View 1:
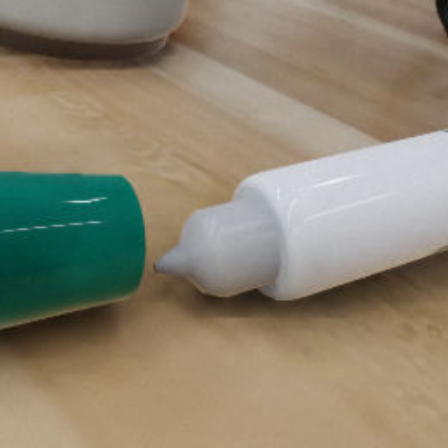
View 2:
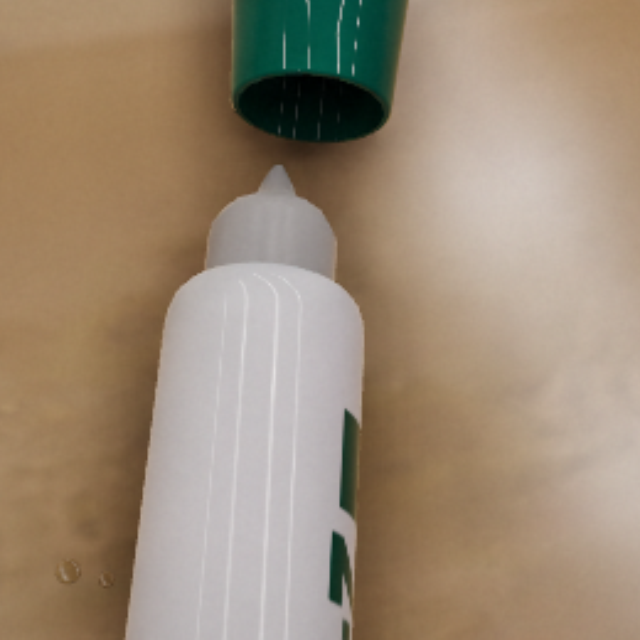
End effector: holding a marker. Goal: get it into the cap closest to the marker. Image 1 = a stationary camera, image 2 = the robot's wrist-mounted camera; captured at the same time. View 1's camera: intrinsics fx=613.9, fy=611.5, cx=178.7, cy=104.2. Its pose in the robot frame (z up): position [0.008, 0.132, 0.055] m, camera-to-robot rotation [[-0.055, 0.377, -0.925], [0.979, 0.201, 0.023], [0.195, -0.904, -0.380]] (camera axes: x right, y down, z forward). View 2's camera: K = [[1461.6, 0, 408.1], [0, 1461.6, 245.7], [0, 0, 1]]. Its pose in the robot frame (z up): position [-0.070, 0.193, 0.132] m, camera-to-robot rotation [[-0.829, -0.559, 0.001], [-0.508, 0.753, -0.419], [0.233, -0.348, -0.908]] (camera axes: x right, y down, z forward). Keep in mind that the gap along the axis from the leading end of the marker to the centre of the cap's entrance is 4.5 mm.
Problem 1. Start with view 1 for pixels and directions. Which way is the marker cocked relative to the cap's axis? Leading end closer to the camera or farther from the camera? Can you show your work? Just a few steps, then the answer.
Leading end at (154, 268)
30 mm back along its center line: (346, 215)
If it were straight, that would be at (336, 243)
The difference has a component of 17.1 px closer to the camera
At about 4.59 px/mm, that's 17.1 / 4.59 = 3.7 mm
Its rear end leans asin(3.7 / 30) = 7° that way, so its leading end points farther from the camera
Final answer: Farther
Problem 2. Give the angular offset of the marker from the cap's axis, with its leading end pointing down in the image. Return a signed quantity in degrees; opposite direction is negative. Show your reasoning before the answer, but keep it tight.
Leading end at (154, 268)
30 mm back along its center line: (346, 215)
If it were straight, that would be at (336, 243)
The difference has a component of 27.3 px up in the image
At about 6.94 px/mm, that's 27.3 / 6.94 = 3.9 mm
Its rear end leans asin(3.9 / 30) = 7° that way, so its leading end points down in the image
Final answer: 7
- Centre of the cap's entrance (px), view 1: (121, 235)
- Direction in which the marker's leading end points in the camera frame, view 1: [-0.91, 0.16, -0.38]
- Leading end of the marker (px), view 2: (278, 168)
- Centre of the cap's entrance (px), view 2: (311, 109)
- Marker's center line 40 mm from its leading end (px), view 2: (245, 576)
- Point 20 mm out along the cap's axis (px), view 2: (293, 311)
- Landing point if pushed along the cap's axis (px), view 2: (282, 125)
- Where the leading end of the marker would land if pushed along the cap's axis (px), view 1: (121, 272)
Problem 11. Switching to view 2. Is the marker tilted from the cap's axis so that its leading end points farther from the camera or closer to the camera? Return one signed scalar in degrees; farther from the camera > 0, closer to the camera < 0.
10
